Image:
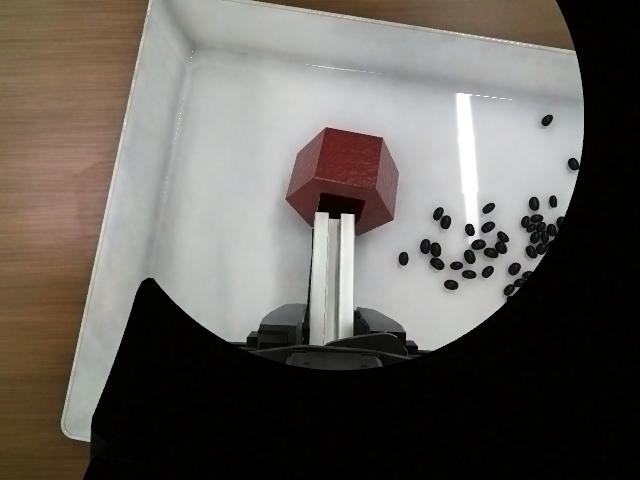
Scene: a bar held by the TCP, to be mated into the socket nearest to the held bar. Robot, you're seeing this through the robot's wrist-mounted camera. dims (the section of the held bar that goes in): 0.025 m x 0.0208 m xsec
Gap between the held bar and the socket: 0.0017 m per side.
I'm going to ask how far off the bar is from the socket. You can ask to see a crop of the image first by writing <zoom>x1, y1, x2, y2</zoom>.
<zoom>190, 150, 420, 380</zoom>
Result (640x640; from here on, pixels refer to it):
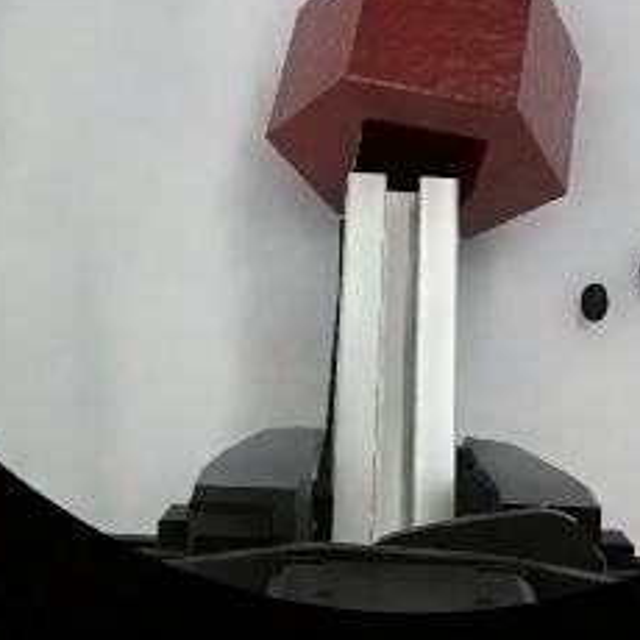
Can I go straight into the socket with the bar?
Not yet. Tilt the bar's tail end 7.9° left, pivoting on its leading end. Move the bar 2.3 mm right. Then slide it straight in.
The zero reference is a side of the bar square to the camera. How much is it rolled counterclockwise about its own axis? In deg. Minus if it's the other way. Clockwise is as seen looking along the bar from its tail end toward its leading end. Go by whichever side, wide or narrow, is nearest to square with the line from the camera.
-3.0
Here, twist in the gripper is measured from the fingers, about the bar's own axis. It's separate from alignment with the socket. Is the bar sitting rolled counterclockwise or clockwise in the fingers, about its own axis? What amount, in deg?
Clockwise, 1.8°
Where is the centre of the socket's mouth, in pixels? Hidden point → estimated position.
[415, 167]
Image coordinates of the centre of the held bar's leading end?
[395, 203]
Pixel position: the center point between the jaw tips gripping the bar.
[389, 505]
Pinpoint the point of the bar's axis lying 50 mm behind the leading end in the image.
[387, 466]
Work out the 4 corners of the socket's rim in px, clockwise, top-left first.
[357, 116], [489, 141], [465, 213], [349, 191]
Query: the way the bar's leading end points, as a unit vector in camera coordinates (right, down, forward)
[0.04, -0.90, 0.42]
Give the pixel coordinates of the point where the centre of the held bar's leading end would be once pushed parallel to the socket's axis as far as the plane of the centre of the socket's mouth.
[402, 166]
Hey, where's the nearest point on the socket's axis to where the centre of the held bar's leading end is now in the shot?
[408, 204]
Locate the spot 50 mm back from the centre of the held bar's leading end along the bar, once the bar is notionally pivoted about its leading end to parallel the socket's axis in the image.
[346, 460]
